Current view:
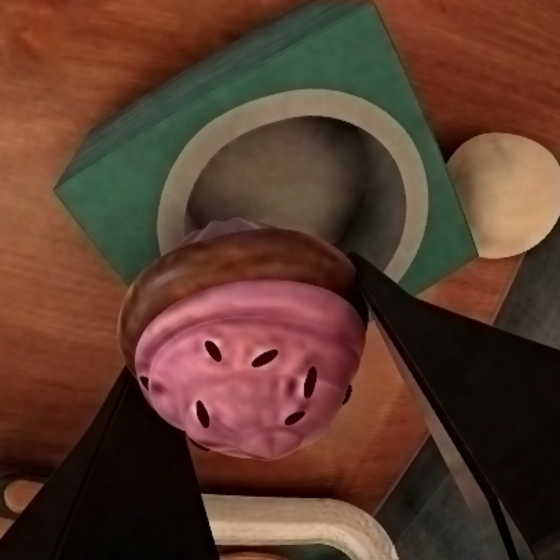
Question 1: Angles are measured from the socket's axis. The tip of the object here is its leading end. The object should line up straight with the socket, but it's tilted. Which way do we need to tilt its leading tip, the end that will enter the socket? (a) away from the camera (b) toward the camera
a
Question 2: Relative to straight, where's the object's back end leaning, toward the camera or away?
It's leaning away from the camera.
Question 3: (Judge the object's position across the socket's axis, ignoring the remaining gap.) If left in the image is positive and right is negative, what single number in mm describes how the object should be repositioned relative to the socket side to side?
-19 mm
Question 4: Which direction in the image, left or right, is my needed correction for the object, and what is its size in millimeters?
Right, 19 mm
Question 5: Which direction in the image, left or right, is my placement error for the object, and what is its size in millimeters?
Left, 19 mm
